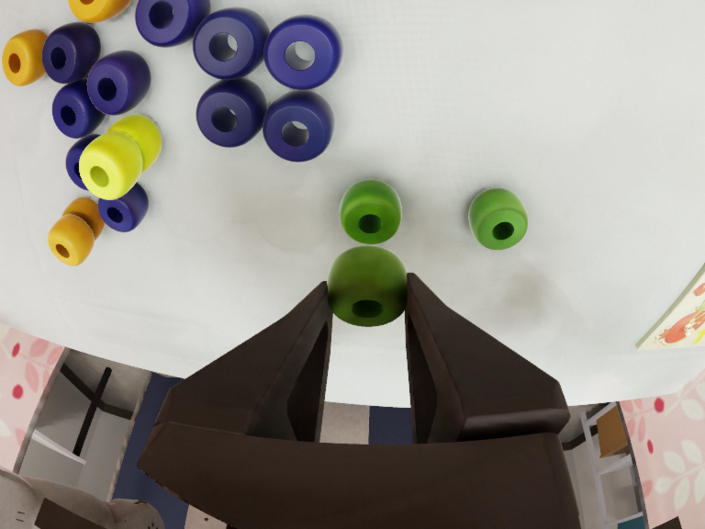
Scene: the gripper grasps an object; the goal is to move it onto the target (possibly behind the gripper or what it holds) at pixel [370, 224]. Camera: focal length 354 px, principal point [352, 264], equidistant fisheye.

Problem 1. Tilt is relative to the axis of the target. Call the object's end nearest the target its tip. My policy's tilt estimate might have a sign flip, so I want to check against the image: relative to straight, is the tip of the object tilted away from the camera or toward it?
The tip is tilted toward the camera.

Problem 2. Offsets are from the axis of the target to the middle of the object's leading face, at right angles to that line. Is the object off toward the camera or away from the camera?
toward the camera

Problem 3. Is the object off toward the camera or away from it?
toward

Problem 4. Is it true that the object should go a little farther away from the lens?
Yes
